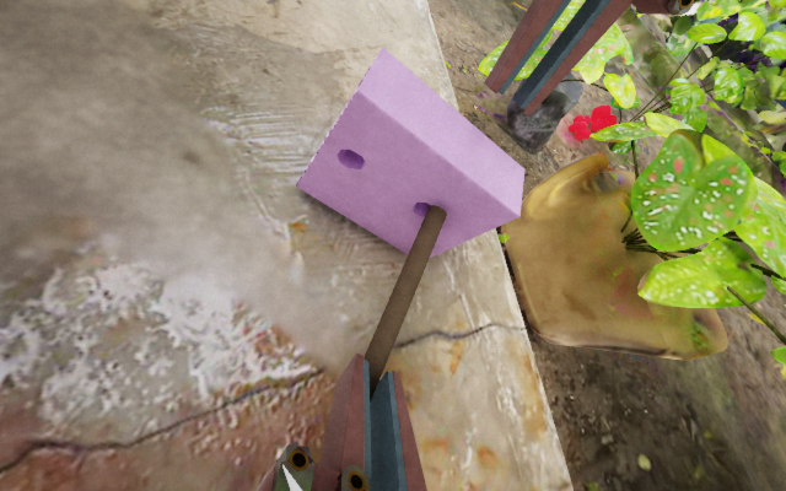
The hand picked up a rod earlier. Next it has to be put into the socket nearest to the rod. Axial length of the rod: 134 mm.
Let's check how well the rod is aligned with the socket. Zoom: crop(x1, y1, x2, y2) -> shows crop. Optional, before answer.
crop(400, 150, 530, 280)
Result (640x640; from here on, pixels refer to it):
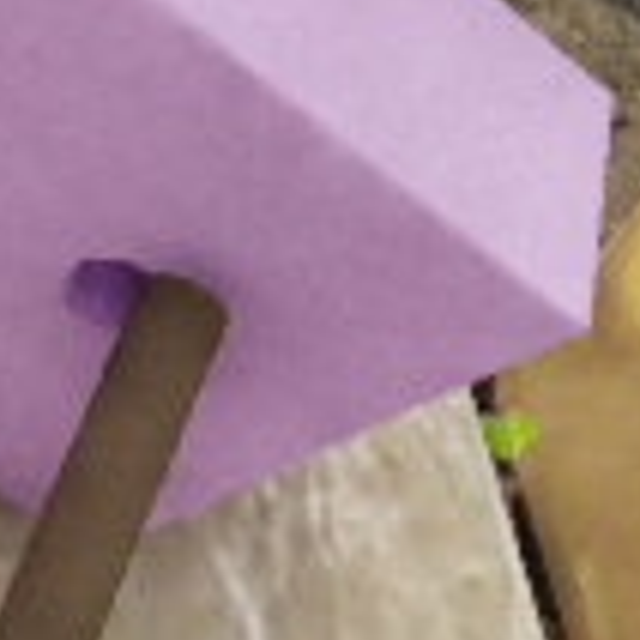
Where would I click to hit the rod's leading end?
(185, 300)
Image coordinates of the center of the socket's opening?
(123, 300)
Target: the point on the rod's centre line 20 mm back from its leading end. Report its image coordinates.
(130, 428)
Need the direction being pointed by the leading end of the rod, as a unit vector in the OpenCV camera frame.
[0.39, -0.84, 0.38]
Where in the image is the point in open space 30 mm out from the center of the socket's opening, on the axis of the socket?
(68, 485)
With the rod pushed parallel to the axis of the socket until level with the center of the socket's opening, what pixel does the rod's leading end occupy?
(187, 292)
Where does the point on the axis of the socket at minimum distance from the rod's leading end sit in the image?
(121, 307)
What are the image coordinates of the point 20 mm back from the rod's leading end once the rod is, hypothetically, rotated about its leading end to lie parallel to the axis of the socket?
(151, 423)
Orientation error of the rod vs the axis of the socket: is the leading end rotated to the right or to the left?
right
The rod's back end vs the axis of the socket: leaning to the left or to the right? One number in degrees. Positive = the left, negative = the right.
6
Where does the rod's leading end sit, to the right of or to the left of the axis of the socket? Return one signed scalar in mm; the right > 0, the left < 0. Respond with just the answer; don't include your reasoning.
7.7
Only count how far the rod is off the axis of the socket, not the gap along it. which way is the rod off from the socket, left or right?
right
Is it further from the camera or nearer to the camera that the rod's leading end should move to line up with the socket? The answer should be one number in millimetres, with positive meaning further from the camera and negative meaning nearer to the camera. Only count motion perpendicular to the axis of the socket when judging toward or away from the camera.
5.1
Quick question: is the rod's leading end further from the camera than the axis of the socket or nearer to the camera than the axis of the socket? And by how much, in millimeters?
5.1 mm nearer
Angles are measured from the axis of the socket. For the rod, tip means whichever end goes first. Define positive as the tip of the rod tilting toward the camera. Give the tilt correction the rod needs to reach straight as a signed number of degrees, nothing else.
-8
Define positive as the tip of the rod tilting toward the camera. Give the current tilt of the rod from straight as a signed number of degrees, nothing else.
8
